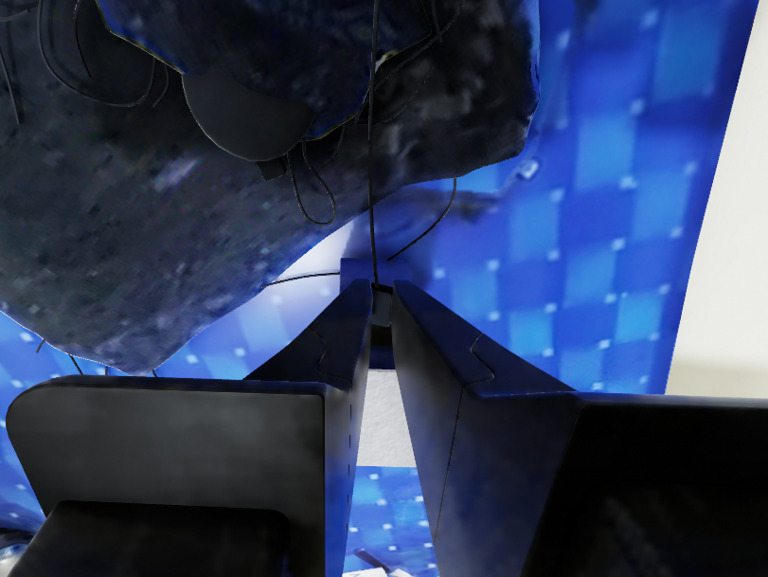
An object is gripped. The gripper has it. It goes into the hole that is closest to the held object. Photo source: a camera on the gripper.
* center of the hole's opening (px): (390, 335)
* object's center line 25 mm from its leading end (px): (384, 238)
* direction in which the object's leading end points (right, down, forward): [-0.01, 0.88, 0.47]
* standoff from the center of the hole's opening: 5 mm
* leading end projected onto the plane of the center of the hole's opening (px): (377, 337)
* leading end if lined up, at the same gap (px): (391, 319)
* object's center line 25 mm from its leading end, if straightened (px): (384, 239)

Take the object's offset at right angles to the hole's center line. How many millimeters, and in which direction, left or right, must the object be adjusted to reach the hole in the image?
4 mm, right

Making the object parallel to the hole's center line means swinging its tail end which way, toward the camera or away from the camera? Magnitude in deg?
1° toward

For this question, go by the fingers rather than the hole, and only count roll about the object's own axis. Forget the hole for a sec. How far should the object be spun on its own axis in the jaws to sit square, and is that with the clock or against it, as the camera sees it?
22 degrees against the clock

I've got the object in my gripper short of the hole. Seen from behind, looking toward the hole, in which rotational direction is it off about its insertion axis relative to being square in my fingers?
Clockwise

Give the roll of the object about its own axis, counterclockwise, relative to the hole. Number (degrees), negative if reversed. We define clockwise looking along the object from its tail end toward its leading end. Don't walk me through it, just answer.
-23

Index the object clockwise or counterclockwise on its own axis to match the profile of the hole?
counterclockwise

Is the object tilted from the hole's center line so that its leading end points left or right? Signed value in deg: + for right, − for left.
0

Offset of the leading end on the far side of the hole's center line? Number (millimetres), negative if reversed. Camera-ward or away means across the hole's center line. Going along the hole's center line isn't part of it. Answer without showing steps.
-2

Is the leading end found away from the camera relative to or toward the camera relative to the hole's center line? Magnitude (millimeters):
2 mm toward
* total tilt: 1°
